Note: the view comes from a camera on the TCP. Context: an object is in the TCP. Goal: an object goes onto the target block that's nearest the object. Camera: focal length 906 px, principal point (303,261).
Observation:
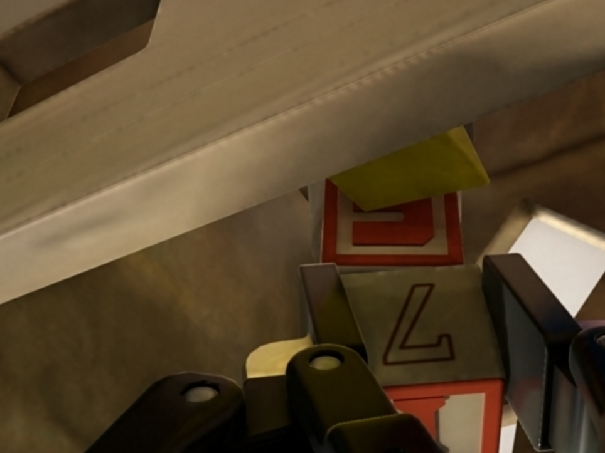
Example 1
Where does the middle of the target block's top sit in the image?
(390,313)
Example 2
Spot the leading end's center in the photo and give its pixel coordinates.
(407,316)
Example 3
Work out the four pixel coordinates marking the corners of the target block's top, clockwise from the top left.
(319,264), (466,265), (455,357), (323,355)
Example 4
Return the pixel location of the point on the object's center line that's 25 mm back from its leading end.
(420,411)
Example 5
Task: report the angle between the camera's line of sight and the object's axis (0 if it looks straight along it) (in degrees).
48°
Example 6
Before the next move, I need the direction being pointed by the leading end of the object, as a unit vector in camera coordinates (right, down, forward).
[-0.02, -0.69, 0.72]
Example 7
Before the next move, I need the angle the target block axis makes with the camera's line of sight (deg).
49°
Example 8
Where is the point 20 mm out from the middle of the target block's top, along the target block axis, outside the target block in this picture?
(392,387)
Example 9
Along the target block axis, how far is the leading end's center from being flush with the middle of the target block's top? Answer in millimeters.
3.0 mm
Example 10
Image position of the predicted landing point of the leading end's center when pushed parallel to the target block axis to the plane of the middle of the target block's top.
(406,306)
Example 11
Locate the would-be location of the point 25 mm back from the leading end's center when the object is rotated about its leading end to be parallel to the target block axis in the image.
(410,414)
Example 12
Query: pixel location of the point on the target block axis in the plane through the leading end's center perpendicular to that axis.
(390,323)
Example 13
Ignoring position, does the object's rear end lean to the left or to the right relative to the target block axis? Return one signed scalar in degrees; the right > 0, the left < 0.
4
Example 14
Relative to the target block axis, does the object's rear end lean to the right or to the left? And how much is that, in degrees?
right, 4°
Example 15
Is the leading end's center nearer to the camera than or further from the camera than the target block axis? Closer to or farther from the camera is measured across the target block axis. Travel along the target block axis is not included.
nearer
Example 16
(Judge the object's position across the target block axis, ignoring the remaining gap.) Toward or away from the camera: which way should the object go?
Away from the camera
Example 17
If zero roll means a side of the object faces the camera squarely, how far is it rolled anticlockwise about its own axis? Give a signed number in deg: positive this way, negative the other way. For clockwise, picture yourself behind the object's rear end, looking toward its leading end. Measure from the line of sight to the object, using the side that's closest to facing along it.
-4
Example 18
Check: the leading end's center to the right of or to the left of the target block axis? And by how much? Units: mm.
right, 3.5 mm
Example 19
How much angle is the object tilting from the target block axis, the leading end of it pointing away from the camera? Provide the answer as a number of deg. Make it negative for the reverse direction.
1
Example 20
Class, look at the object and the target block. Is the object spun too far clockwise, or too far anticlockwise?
anticlockwise
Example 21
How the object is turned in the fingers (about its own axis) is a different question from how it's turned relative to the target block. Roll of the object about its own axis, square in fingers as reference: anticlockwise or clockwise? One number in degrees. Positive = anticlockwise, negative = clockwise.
6
